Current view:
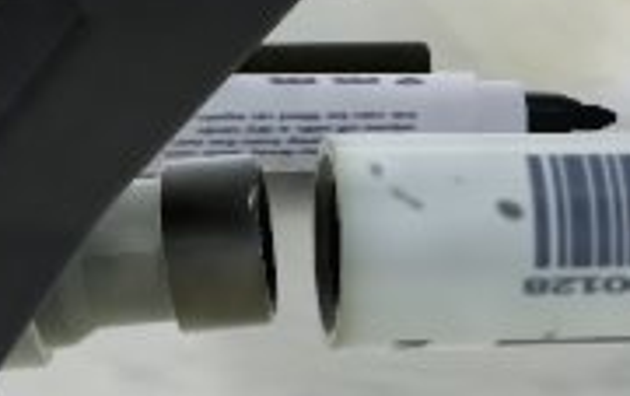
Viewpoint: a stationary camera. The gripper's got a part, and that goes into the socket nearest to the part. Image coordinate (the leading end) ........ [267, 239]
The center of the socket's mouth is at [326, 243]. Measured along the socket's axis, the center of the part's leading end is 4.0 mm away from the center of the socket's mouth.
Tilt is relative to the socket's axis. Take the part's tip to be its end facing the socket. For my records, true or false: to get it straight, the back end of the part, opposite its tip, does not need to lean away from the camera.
True

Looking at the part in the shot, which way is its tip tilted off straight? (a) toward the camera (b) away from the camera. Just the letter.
a

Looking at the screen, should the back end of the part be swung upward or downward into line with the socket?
upward

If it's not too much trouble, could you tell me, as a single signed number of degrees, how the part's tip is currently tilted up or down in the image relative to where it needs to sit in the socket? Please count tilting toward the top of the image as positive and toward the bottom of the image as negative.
+5°

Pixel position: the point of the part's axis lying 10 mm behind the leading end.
[117, 254]

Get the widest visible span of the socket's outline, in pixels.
180 px

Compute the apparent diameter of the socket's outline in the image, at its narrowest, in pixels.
25 px

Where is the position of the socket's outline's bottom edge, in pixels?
[328, 335]

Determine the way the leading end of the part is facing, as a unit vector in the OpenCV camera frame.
[0.99, -0.10, 0.02]

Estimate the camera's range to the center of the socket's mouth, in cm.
20.2 cm

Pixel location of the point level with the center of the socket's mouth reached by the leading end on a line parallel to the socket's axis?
[327, 238]

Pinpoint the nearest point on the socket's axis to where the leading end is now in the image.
[266, 245]
